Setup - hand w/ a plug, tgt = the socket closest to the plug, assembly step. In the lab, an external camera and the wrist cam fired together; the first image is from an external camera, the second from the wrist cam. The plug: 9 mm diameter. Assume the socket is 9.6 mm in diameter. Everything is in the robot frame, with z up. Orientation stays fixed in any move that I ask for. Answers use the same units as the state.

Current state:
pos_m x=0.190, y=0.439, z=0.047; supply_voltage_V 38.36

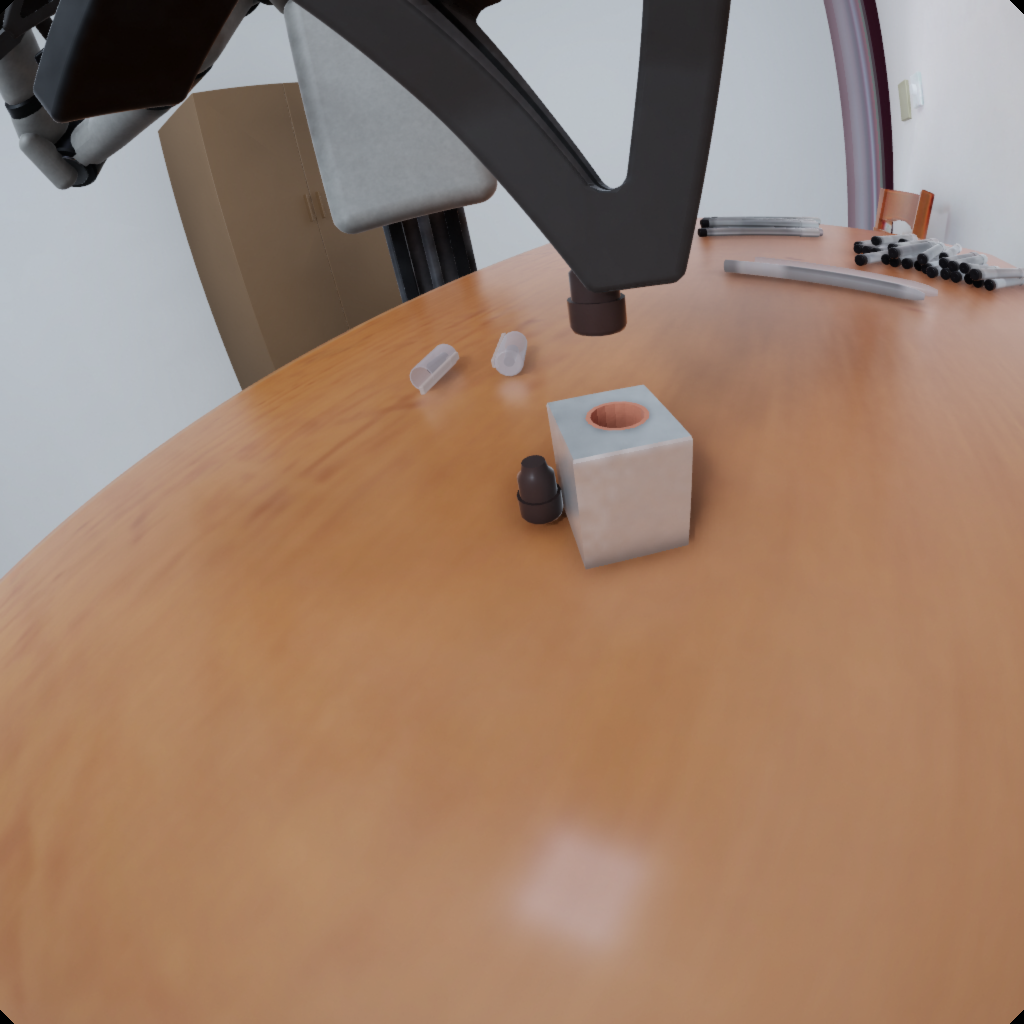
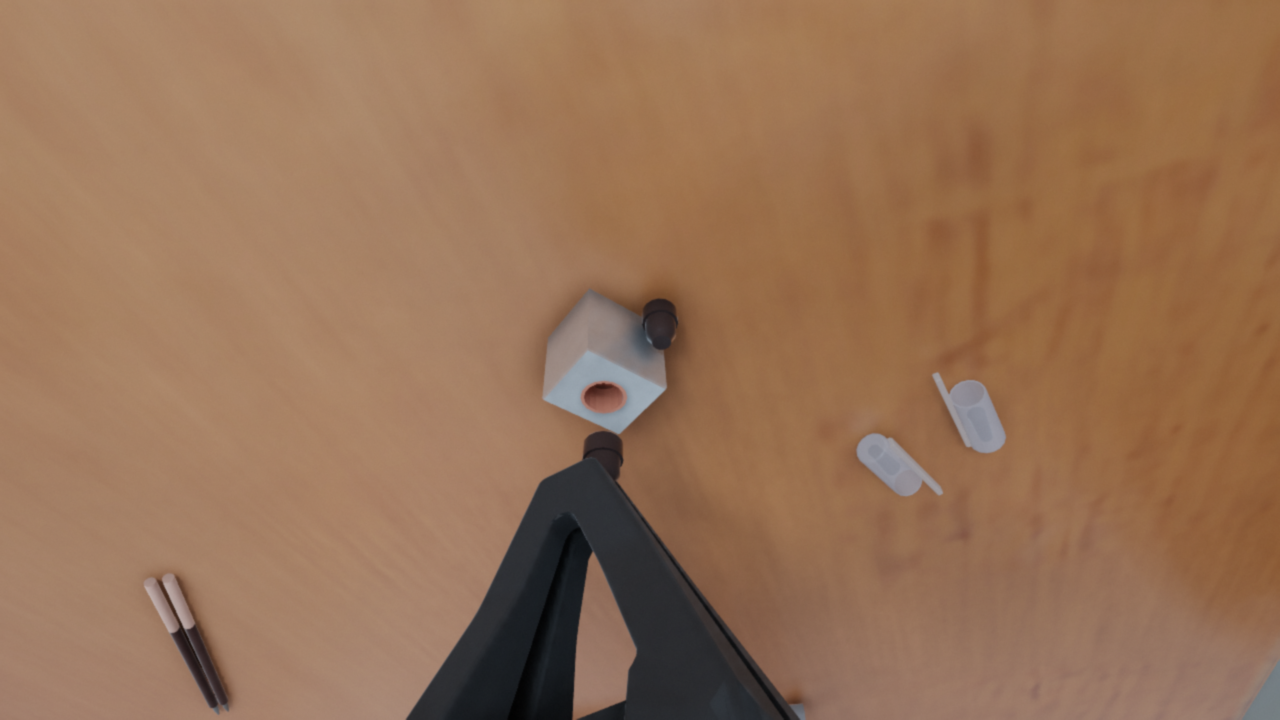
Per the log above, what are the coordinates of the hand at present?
x=0.190, y=0.439, z=0.047
